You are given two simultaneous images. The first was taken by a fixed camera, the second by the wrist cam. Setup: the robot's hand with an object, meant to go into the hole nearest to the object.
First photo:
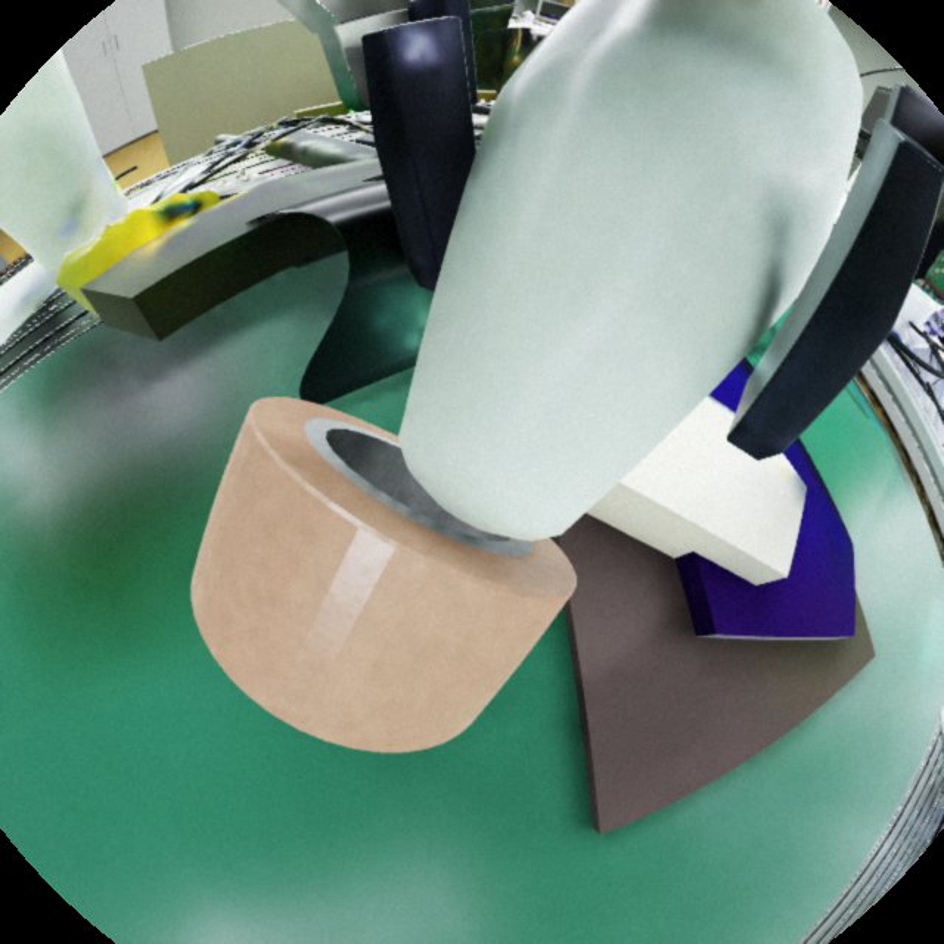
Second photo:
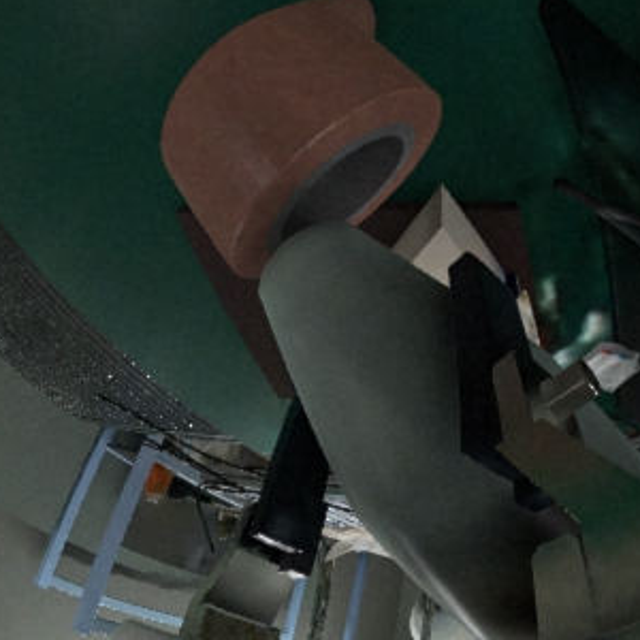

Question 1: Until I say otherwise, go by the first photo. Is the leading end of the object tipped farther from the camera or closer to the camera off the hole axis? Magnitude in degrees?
farther, 0.8°
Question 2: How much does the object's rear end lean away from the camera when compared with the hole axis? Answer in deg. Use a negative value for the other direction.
-0.8
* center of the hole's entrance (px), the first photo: (422, 480)
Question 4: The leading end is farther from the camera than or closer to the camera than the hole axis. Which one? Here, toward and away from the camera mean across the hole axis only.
closer
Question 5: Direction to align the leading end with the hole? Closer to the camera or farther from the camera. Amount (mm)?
farther, 20 mm
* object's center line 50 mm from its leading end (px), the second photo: (398, 375)
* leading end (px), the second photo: (292, 241)
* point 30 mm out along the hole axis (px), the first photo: (487, 367)
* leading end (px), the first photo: (461, 514)
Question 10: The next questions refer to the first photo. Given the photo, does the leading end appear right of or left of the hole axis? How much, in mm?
right, 10 mm
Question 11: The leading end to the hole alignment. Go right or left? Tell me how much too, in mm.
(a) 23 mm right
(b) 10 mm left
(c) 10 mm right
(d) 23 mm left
b
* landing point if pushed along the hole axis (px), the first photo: (454, 526)
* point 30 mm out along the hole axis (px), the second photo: (408, 265)
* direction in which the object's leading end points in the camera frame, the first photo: [-0.51, 0.85, 0.15]
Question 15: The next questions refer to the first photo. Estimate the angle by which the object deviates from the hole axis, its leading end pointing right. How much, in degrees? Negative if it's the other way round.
-0.5
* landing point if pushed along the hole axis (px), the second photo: (287, 235)
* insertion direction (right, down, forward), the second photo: [-0.64, -0.74, 0.22]
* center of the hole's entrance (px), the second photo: (345, 194)
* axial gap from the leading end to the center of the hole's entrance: 3 mm
